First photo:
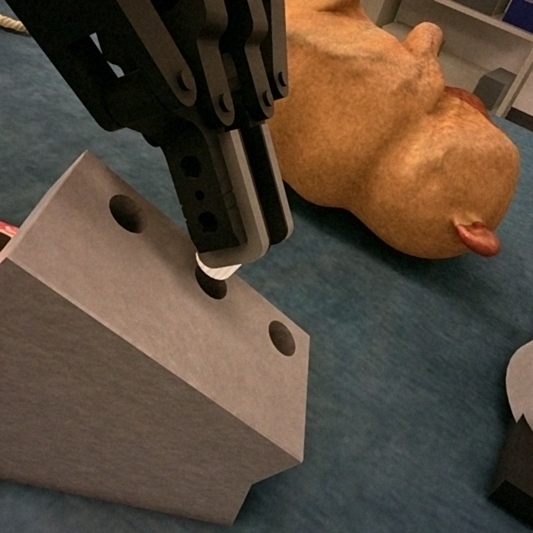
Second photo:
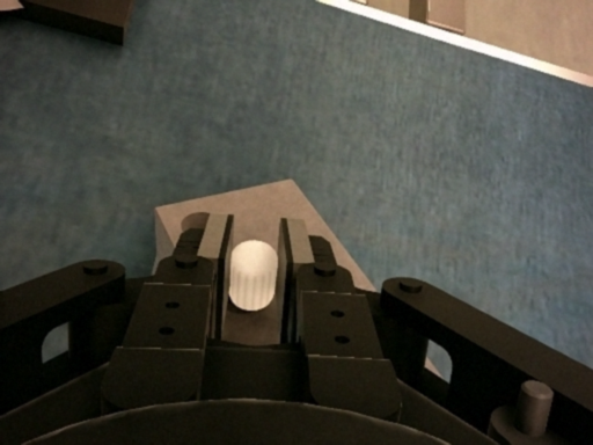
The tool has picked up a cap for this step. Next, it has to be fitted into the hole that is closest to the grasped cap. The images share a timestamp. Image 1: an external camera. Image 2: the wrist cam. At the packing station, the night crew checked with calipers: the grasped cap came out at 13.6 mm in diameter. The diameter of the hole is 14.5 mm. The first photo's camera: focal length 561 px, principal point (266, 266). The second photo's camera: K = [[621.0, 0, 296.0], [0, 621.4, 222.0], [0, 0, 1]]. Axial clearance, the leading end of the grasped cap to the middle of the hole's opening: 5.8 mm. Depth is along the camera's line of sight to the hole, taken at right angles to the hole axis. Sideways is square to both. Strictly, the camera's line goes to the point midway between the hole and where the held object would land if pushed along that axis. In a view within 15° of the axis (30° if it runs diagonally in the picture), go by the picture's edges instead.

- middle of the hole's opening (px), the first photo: (211, 280)
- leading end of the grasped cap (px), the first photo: (210, 264)
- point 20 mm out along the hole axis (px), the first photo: (252, 250)
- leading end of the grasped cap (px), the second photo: (251, 294)
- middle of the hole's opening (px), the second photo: (240, 295)
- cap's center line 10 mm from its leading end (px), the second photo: (252, 274)
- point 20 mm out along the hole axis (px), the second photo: (244, 249)
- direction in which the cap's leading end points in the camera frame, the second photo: [-0.10, 0.67, 0.73]
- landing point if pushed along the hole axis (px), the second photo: (250, 306)
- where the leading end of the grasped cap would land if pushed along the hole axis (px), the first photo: (199, 273)
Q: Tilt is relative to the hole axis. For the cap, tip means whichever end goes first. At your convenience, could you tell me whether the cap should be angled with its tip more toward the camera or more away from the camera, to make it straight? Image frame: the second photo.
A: Toward
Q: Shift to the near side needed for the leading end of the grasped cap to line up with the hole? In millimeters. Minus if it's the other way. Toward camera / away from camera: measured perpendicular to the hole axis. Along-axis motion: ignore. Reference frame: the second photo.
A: -4.2
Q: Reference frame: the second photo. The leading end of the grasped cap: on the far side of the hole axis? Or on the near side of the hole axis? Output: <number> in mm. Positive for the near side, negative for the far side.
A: 4.2
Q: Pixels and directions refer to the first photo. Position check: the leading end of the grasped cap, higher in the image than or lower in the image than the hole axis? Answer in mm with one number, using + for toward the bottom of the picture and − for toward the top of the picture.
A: -4.3
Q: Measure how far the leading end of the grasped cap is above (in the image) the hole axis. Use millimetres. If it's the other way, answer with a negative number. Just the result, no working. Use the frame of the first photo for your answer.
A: 4.3
